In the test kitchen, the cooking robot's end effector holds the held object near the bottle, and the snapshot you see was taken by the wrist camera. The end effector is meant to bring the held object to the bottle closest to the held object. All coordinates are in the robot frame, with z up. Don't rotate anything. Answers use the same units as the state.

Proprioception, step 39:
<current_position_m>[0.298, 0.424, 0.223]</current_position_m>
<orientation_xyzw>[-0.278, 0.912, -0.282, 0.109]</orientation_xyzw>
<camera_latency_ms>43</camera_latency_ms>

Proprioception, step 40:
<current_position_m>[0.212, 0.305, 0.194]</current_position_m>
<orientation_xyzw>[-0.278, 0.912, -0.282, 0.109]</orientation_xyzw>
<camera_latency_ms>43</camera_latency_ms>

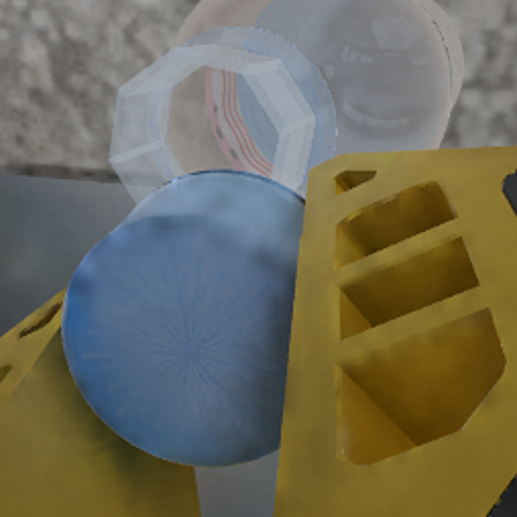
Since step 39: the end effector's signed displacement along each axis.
[-0.086, -0.119, -0.029]

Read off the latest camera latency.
43 ms

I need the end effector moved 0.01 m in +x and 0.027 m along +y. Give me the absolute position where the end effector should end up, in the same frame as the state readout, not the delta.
[0.222, 0.332, 0.194]
